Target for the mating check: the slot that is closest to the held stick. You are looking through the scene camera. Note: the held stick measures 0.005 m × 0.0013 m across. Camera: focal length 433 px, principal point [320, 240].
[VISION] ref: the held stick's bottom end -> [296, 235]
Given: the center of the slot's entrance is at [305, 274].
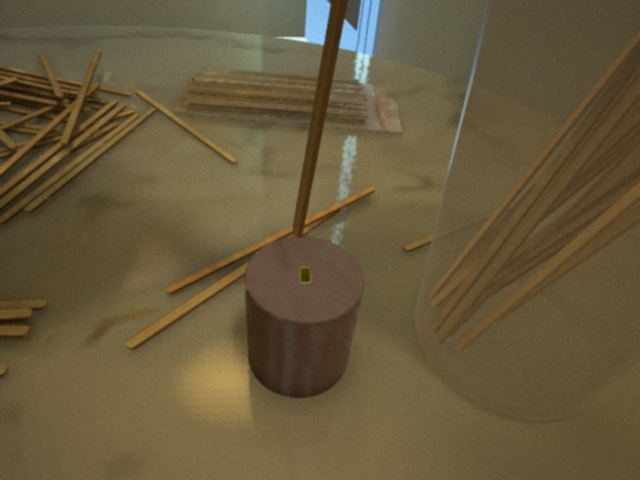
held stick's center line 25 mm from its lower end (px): [309, 166]
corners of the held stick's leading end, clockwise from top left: [292, 230], [295, 230], [301, 239], [297, 240]
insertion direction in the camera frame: [-0.08, 0.75, 0.65]
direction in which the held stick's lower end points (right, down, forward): [-0.17, 0.75, 0.64]
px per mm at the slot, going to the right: 2.9

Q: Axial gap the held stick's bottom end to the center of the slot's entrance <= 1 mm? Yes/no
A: no
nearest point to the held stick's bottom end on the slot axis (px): [308, 236]
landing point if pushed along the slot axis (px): [294, 274]

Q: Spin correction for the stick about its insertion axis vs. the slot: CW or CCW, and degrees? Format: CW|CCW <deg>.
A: CW 21

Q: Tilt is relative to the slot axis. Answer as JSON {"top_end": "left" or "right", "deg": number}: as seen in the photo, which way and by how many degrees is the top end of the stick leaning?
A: {"top_end": "right", "deg": 5}

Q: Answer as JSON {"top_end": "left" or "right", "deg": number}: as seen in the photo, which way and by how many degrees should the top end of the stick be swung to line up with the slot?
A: {"top_end": "left", "deg": 5}
